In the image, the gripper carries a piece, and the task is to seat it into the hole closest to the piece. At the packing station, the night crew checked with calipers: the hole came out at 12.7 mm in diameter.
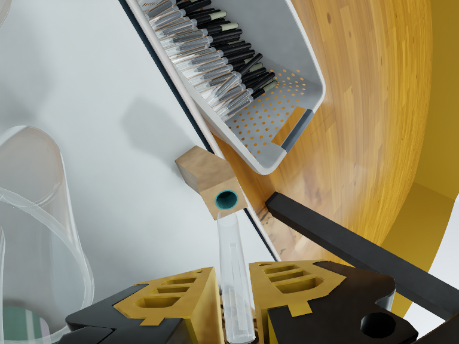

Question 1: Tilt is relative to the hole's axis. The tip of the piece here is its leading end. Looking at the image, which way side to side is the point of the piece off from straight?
Right
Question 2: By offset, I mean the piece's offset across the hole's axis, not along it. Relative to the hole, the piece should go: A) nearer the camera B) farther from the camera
A
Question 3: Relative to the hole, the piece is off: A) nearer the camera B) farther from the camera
B
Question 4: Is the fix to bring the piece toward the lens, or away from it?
Toward the lens, 3 mm.
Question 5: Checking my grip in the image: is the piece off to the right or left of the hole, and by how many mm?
Left, 3 mm
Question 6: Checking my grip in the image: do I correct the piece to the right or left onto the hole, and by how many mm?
Right, 3 mm
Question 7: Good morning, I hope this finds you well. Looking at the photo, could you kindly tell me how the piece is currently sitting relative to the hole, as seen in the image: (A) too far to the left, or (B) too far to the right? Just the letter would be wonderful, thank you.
A
